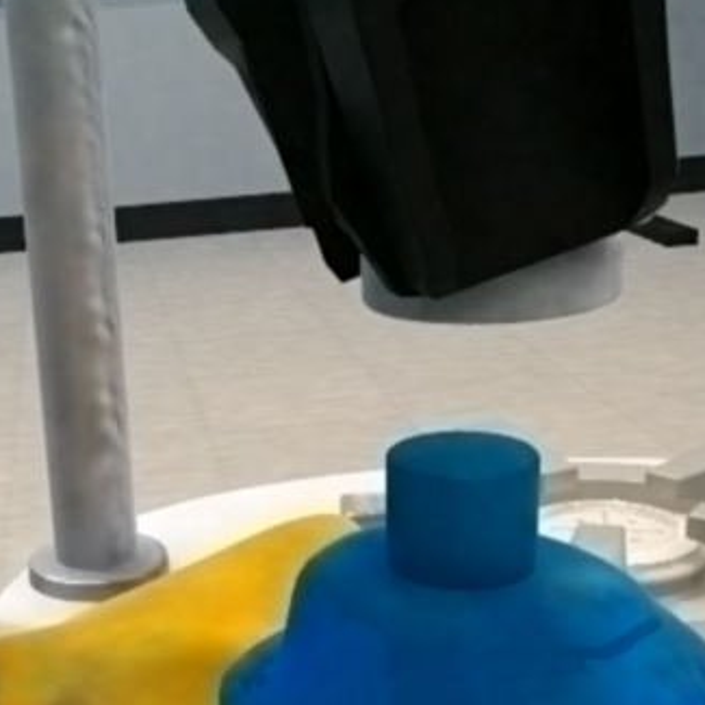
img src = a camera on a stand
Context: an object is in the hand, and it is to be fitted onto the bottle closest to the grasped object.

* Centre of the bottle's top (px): (461, 451)
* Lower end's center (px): (489, 296)
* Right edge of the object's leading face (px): (623, 291)
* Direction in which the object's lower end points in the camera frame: [0.10, 0.95, 0.31]
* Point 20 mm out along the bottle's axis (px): (462, 259)
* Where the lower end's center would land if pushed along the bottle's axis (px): (487, 449)

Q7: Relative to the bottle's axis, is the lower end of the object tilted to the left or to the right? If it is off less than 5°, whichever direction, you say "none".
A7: none

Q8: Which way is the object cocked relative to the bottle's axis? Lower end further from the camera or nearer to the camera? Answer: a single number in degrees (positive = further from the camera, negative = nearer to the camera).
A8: 0
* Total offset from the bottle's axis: 2.7 mm
